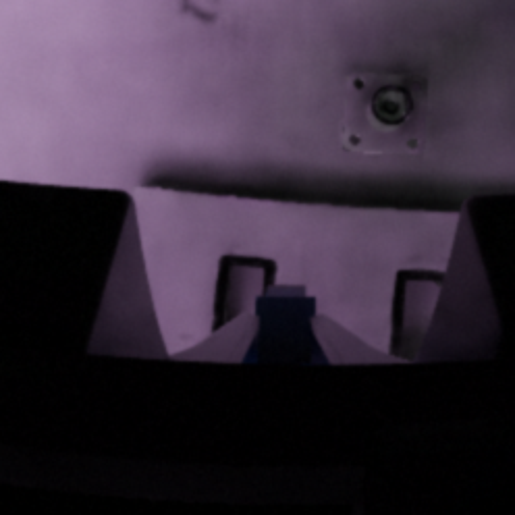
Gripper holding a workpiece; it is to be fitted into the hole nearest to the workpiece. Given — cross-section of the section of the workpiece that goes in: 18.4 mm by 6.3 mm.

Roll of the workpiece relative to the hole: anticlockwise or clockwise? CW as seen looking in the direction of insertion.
anticlockwise
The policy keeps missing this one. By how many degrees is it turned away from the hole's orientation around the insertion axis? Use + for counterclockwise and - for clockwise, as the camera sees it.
4°
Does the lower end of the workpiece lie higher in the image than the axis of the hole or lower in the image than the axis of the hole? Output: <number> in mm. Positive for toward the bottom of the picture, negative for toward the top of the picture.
+1.2
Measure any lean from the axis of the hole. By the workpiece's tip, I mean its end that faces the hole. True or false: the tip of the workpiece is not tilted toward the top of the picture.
False
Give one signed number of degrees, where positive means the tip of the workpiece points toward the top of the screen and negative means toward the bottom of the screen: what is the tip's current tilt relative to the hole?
13
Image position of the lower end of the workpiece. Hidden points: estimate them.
[286, 335]
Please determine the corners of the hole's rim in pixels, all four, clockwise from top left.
[228, 264], [265, 267], [256, 359], [219, 355]
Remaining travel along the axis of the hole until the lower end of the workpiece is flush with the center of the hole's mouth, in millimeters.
Hard to tell from nearly end-on: roughly 27 to 50 mm. A look from the side would help.
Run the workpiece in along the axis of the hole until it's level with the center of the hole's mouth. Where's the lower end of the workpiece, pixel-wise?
[287, 318]
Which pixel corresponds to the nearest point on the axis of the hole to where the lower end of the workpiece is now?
[231, 328]
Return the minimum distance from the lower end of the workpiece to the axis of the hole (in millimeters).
9.2 mm
